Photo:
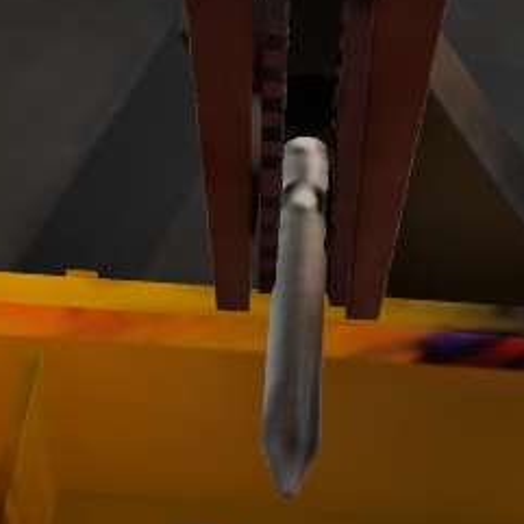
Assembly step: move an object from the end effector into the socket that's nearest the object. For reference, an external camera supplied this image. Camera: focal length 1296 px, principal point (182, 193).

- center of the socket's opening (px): (308, 103)
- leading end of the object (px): (305, 153)
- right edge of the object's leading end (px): (329, 154)
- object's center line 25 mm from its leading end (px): (298, 293)
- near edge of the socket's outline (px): (309, 73)
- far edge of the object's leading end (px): (304, 170)
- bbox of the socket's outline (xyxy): [271, 73, 346, 132]
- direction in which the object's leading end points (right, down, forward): [0.10, -0.68, 0.72]
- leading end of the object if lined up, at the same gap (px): (307, 128)
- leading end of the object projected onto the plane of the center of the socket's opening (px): (306, 127)
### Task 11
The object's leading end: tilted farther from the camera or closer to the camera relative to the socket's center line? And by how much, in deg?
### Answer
0.2 degrees closer
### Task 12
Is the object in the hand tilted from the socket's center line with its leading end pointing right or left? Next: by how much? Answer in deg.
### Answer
0.3 degrees right
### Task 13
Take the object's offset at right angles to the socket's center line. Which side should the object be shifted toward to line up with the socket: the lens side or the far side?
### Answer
the lens side
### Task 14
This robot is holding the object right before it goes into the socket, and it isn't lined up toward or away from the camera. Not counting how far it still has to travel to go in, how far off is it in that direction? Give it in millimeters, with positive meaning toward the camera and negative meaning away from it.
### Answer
-4 mm
